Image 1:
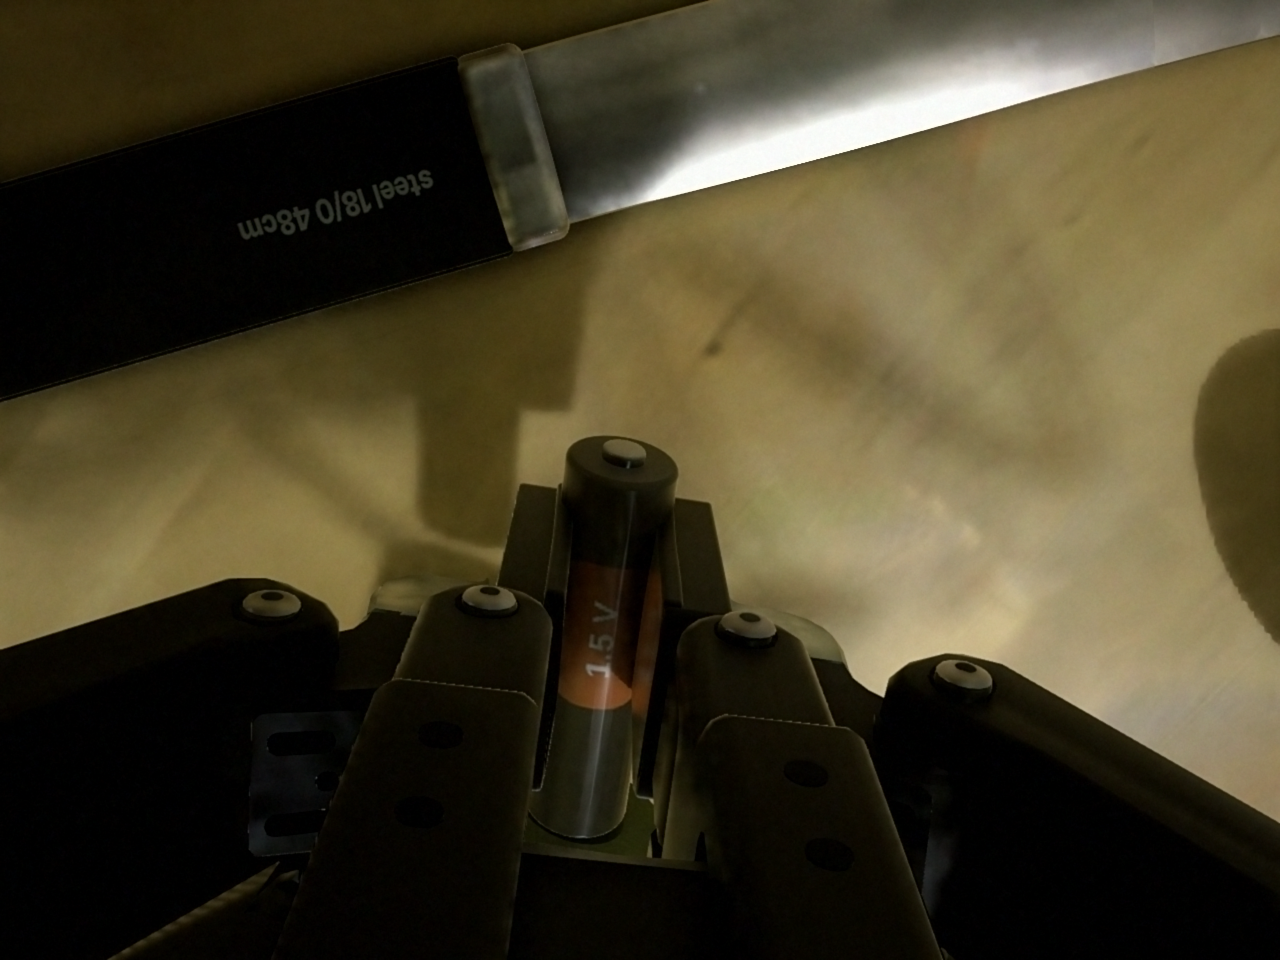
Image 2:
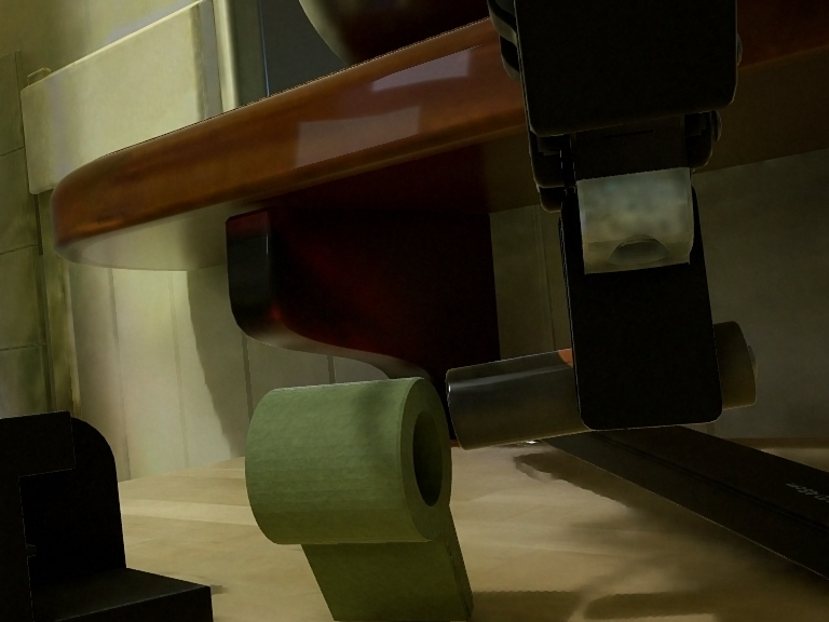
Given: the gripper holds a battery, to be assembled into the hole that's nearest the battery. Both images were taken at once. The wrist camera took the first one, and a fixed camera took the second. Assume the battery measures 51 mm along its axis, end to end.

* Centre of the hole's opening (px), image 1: (569, 806)
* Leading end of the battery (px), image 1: (574, 806)
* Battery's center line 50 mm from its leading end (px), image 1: (634, 460)
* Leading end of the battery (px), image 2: (451, 411)
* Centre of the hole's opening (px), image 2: (428, 458)
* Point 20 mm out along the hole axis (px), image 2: (542, 451)
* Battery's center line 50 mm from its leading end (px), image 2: (749, 351)
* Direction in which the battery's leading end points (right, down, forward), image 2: [-0.96, 0.21, 0.17]
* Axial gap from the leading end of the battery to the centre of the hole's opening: 4.8 mm
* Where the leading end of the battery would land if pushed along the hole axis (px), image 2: (425, 413)
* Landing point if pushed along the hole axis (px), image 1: (563, 837)

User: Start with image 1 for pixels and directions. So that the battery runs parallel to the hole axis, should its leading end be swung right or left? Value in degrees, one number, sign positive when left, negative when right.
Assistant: 7

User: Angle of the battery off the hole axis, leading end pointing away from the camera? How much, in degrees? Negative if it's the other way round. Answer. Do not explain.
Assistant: 8

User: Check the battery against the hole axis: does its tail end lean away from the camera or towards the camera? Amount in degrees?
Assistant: Towards, 8 degrees

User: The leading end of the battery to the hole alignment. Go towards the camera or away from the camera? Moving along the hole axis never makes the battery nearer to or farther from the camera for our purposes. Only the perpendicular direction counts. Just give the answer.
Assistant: Away

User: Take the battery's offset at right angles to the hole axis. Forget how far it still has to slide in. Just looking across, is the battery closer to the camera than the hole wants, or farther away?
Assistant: closer
